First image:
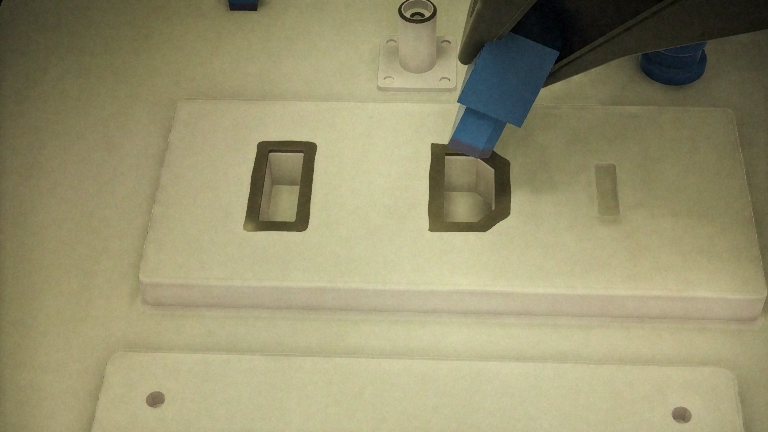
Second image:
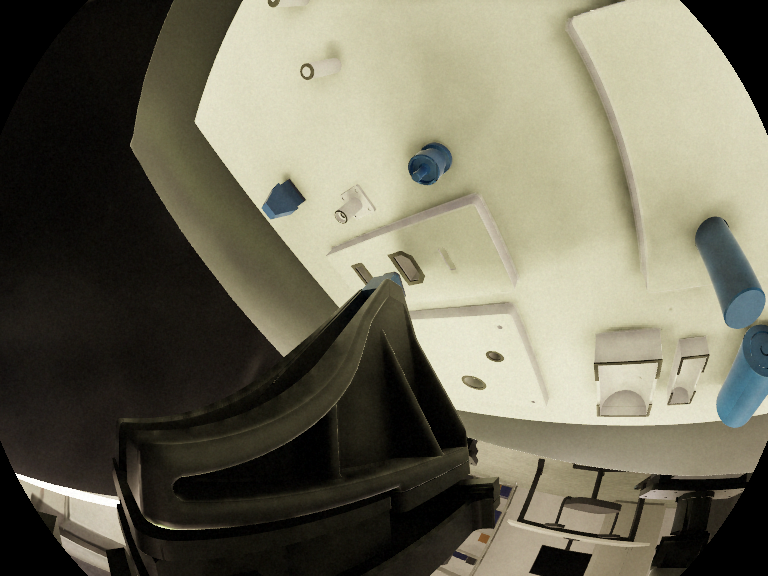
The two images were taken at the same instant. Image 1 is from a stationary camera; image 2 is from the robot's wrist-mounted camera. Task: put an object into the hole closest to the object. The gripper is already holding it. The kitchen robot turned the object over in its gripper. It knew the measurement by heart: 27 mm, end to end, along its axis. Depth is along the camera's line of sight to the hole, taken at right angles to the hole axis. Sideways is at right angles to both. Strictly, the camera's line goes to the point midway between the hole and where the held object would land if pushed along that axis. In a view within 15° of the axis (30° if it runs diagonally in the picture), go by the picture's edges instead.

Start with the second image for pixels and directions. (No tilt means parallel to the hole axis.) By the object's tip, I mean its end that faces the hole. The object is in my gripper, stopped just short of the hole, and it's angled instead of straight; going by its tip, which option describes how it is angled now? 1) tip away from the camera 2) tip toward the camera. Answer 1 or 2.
1
